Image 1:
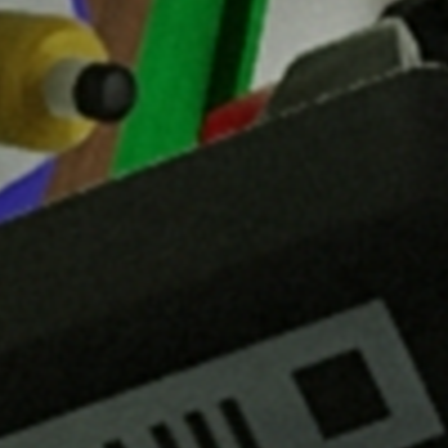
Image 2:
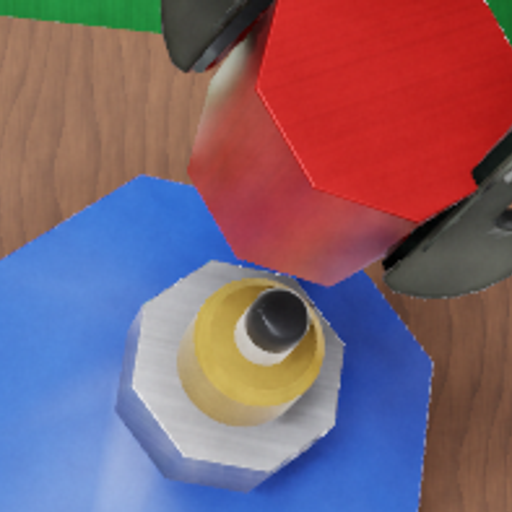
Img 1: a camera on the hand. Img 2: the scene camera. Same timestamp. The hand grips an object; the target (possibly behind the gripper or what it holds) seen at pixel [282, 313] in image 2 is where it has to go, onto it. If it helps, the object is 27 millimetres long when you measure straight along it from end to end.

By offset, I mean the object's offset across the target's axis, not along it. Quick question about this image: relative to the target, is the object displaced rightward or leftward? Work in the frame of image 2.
It's displaced leftward.

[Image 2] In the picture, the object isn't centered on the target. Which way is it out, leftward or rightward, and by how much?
Leftward, 3.1 mm

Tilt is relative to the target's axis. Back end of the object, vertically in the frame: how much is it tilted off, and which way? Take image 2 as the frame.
6°, down

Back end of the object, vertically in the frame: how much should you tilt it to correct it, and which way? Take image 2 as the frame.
6°, up

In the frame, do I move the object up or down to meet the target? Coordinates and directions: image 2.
down
